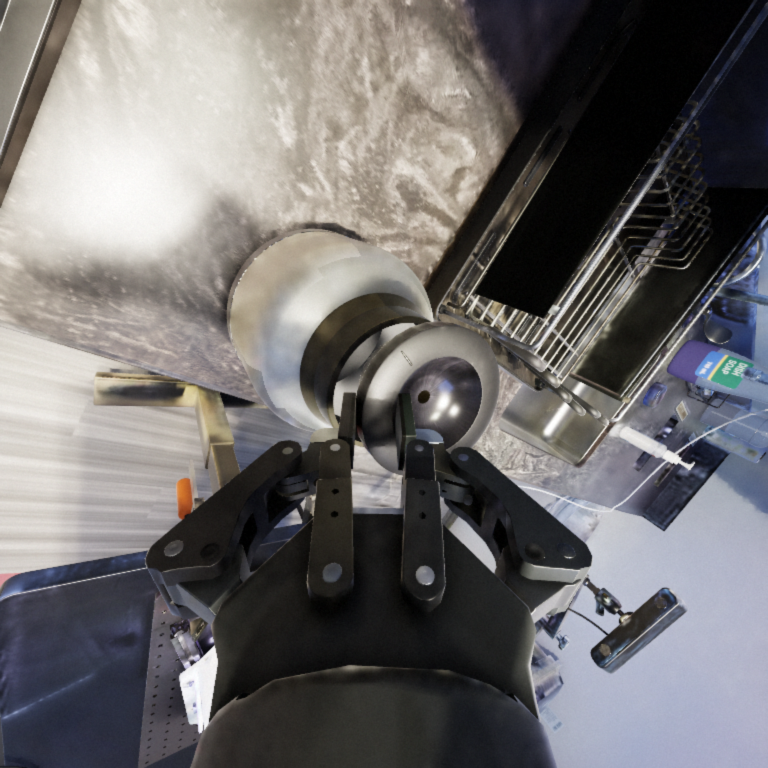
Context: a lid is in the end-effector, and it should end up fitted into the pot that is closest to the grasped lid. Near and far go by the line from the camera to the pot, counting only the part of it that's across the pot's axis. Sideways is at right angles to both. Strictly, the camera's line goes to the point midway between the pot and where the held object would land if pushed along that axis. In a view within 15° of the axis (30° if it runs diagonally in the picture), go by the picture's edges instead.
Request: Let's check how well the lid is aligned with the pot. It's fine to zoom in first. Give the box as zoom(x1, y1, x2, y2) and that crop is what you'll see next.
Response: zoom(230, 250, 490, 510)
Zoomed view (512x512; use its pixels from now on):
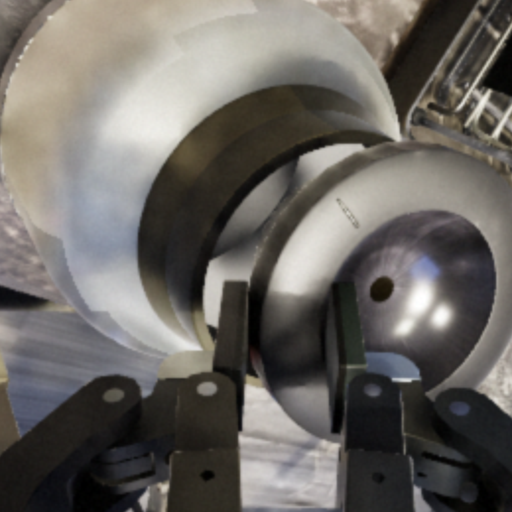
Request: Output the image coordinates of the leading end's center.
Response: [341, 261]
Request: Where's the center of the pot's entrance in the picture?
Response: [326, 271]
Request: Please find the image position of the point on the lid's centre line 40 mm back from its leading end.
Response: [409, 308]
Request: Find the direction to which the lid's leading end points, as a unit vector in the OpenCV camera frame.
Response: [-0.44, -0.33, 0.84]
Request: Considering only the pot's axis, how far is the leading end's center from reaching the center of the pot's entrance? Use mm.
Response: 8 mm
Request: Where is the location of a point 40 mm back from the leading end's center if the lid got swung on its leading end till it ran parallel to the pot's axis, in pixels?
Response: [416, 323]
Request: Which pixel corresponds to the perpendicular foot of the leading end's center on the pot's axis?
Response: [338, 281]
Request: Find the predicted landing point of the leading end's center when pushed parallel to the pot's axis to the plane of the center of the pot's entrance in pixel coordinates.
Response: [329, 251]
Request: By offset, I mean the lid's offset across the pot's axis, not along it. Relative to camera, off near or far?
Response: Near
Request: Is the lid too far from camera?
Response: No
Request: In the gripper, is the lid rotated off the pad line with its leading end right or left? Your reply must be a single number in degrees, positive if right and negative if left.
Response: -25
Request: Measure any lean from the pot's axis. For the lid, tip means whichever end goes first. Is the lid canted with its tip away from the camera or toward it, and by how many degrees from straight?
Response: Tip away from the camera, 9°
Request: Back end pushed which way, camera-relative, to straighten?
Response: Away from the camera.
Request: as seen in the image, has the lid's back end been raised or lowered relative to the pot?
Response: it's been raised.
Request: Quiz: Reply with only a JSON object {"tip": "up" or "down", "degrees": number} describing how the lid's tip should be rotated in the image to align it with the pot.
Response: {"tip": "up", "degrees": 3}
